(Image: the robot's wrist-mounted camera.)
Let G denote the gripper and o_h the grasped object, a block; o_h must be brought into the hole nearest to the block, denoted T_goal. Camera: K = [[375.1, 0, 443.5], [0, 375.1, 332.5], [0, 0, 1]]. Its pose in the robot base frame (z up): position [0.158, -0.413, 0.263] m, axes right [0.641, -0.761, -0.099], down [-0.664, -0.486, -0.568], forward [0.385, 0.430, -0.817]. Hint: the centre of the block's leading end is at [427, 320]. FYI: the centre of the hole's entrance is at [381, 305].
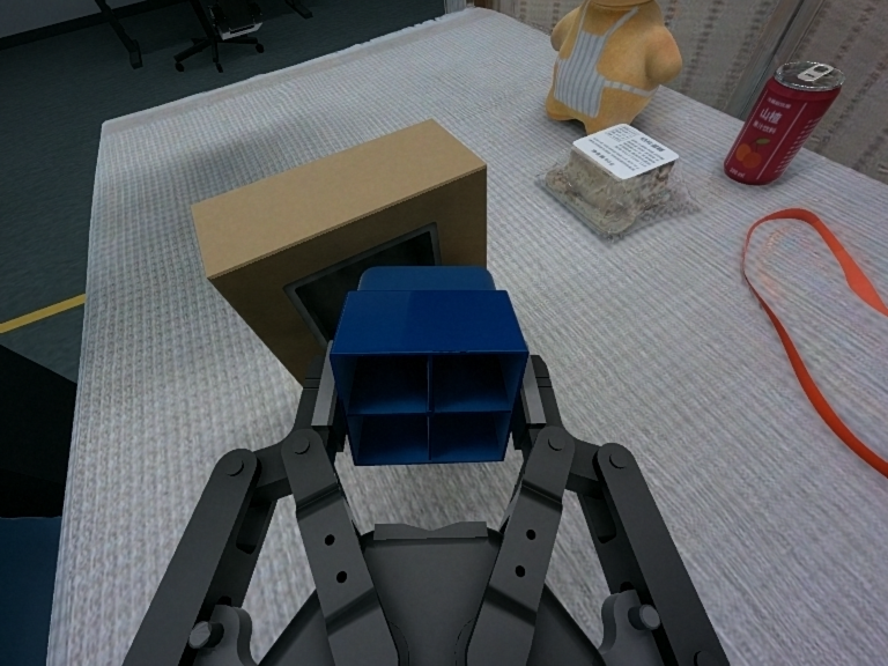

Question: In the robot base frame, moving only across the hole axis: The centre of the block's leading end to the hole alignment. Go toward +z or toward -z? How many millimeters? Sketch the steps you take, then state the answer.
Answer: Move to the right ≈ -15.2 mm, along [0.92, -0.36, 0.17]
Move further from the camera ≈ -5.3 mm, along [0.16, -0.06, -0.99]
z: -15.2 × 0.17 + -5.3 × -0.99 = 2.7 mm
=> +z, 2.7 mm
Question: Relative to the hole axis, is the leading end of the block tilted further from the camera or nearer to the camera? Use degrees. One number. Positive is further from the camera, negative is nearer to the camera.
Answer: 21
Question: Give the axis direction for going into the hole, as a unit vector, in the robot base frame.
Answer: [0.36, 0.93, 0.00]
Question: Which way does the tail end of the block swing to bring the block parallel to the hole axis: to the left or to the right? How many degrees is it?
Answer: Right, 20°
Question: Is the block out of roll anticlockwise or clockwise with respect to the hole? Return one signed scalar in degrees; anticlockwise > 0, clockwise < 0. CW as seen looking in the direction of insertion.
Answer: -11
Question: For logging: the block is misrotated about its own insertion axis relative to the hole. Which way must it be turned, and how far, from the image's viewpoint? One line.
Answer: counterclockwise 11 degrees
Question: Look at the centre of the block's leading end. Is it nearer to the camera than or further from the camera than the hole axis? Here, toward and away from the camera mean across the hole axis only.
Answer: Further
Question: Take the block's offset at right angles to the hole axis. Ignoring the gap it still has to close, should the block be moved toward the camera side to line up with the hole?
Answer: Yes
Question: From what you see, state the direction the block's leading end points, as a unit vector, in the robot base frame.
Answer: [0.69, 0.67, -0.28]
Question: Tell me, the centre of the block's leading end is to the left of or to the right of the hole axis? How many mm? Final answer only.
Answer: Right, 15.2 mm
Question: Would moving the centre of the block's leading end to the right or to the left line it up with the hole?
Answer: Left
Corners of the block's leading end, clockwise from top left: [357, 265], [495, 265], [482, 364], [371, 365]
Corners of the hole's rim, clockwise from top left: [293, 289], [429, 230], [443, 316], [342, 366]
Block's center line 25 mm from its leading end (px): [428, 354]
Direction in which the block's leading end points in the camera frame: [-0.05, -0.63, 0.78]
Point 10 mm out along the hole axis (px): [389, 318]
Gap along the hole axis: 19.2 mm
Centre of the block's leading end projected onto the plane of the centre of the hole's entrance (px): [410, 295]
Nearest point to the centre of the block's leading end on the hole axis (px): [397, 331]
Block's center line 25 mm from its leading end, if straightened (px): [452, 357]
